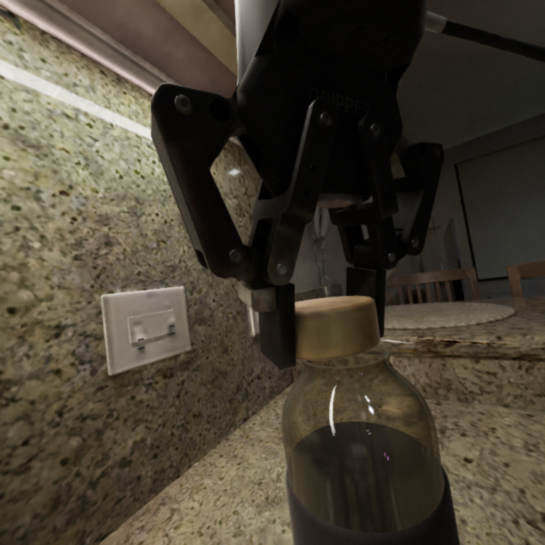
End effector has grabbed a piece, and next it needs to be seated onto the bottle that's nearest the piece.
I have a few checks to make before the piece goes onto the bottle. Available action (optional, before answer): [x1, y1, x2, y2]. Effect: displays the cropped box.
[220, 250, 400, 430]
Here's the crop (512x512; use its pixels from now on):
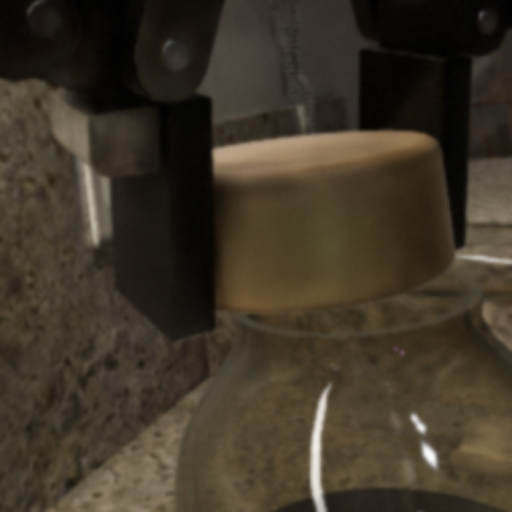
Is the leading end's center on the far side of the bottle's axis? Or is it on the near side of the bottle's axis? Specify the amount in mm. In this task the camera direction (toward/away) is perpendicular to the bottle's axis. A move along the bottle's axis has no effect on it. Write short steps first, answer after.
Leading end at (305, 268), bottle at (349, 293)
Gap along the axis ≈ 3.3 mm
Pushed straight on, it lands at (308, 287)
Its miss has a component of 8.9 px to the far side
Scale that way ≈ 1.69 px/mm
Offset = 8.9 / 1.69 = 5.3 mm
Answer: 5.3 mm to the far side
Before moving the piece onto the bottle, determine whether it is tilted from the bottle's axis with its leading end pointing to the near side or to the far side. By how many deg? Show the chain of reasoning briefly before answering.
If it were straight, the piece would be seen about 76° from end-on
It's seen about 74° from end-on
Its back end leans 76 - 74 = 2° to the near side, so its leading end points to the far side
Answer: 2 degrees to the far side
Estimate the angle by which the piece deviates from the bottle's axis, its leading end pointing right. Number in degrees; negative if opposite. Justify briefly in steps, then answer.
Leading end at (305, 268)
20 mm back along its center line: (289, 156)
If it were straight, that would be at (288, 156)
The difference has a component of 1.0 px right
At about 5.69 px/mm, that's 1.0 / 5.69 = 0.2 mm
Its back end leans asin(0.2 / 20) = 1° that way, so its leading end points left
Answer: -1
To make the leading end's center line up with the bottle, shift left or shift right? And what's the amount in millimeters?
6.8 mm right
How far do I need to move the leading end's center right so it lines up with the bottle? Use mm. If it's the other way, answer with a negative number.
6.8
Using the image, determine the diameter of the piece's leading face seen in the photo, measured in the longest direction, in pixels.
291
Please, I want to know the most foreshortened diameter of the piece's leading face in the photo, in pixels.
82
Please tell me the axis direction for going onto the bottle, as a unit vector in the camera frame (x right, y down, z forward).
[0.14, 0.99, -0.05]
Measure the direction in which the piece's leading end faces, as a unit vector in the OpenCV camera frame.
[0.13, 0.99, -0.03]
